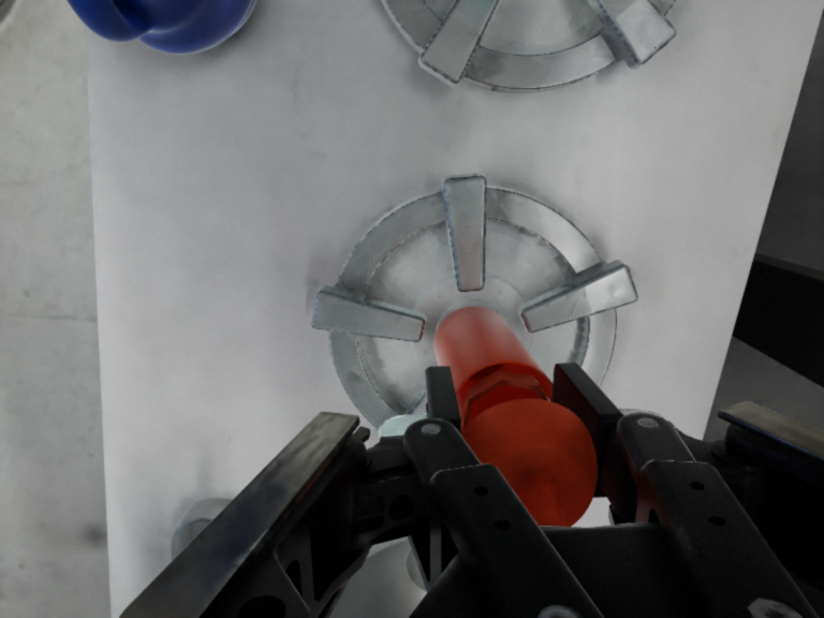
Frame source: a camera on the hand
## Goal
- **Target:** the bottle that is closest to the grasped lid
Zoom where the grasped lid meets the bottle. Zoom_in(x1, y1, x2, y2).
zoom_in(360, 300, 670, 610)
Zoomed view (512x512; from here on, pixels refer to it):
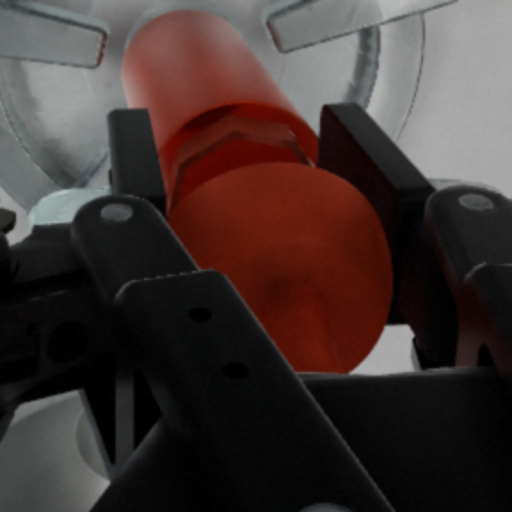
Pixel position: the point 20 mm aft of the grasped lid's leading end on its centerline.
(298, 359)
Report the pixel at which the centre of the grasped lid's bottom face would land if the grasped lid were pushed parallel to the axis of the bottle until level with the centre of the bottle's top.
(237, 174)
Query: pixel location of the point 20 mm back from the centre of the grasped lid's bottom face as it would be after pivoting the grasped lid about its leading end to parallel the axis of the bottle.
(294, 344)
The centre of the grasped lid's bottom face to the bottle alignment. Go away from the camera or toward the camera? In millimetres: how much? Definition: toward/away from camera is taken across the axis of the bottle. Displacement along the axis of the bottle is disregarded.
away, 6.3 mm
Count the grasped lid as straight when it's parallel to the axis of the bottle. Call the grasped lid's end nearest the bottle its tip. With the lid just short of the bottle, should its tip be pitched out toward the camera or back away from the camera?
Back away from the camera
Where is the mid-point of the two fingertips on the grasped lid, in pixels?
(230, 153)
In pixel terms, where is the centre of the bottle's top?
(247, 204)
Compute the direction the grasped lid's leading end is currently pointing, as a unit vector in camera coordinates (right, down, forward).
[-0.03, -0.38, 0.92]
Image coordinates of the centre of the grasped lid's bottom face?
(266, 262)
